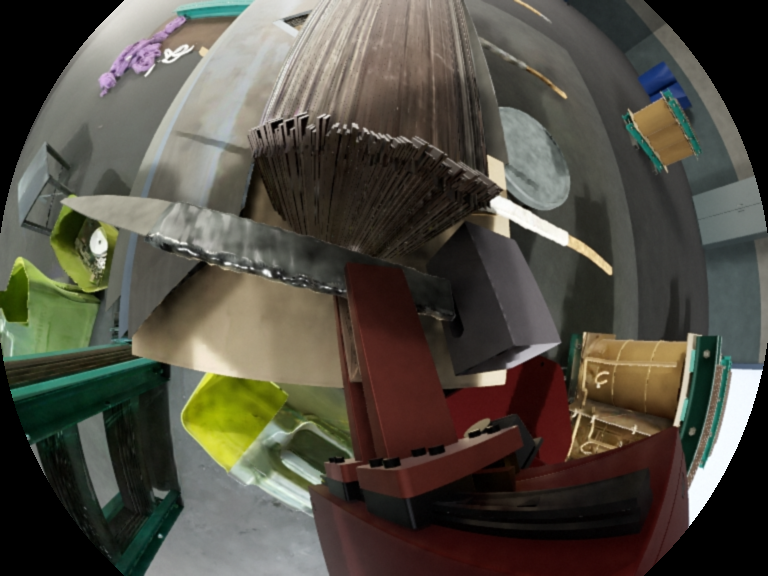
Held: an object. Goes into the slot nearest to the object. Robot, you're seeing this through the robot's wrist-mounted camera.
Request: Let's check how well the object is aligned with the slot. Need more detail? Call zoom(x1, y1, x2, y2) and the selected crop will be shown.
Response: zoom(260, 190, 560, 490)
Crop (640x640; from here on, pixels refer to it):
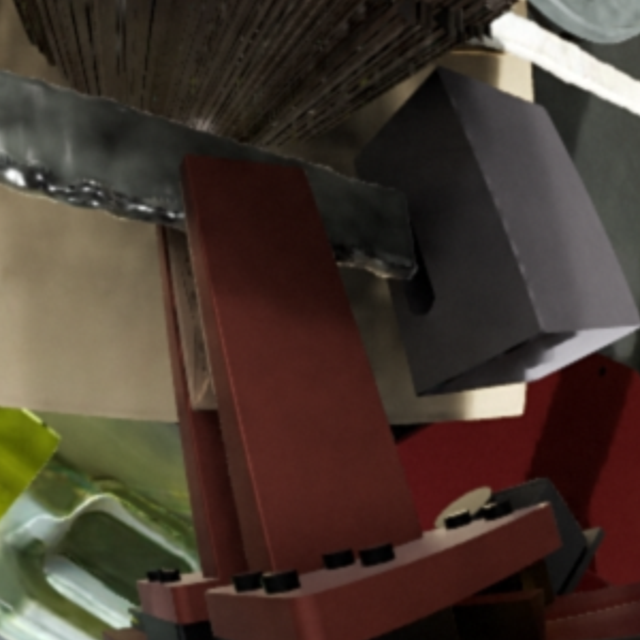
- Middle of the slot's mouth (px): (410, 267)
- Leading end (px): (407, 236)
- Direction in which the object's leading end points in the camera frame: [0.91, 0.25, 0.34]
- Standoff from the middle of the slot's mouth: 0.0037 m
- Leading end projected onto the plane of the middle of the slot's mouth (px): (419, 237)
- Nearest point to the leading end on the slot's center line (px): (397, 266)

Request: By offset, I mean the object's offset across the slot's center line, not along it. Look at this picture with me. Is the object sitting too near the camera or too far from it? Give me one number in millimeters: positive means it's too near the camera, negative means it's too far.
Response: +2.2 mm

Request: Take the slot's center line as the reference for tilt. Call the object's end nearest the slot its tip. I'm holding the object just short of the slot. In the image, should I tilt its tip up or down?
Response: Up

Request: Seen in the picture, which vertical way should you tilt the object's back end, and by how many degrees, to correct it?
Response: Down, 8°

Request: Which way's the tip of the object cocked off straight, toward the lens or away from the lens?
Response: Toward

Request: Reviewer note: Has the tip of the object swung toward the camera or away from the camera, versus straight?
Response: The tip has swung 6° toward the camera.
